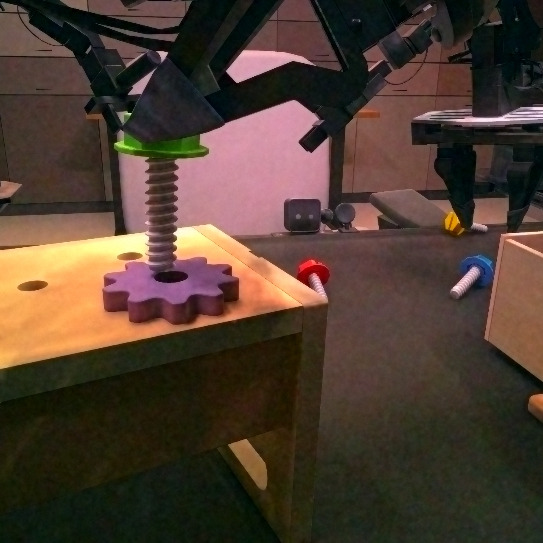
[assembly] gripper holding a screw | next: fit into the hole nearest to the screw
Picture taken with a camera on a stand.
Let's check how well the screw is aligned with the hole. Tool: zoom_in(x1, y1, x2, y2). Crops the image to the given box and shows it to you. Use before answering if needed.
zoom_in(90, 140, 260, 310)
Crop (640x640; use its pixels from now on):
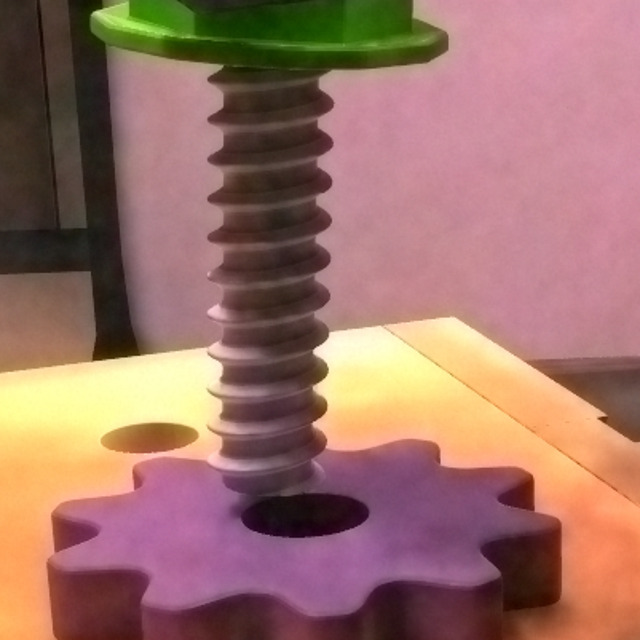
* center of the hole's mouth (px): (305, 514)
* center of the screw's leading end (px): (272, 481)
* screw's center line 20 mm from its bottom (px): (274, 299)
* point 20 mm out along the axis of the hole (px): (296, 332)
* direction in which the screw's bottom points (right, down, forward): [-0.08, 0.94, 0.33]
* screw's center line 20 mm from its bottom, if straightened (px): (262, 300)
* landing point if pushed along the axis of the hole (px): (273, 503)

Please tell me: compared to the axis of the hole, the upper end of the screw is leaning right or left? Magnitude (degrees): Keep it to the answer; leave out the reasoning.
3.7° right

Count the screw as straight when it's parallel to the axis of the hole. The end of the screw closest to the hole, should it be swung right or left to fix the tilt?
It should be swung right.

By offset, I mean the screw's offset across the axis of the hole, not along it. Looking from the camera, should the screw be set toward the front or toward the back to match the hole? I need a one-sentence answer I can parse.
It should be set toward the front.

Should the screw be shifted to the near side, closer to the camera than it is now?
Yes

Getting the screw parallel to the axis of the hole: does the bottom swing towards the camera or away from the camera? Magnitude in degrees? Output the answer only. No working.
0.5° away
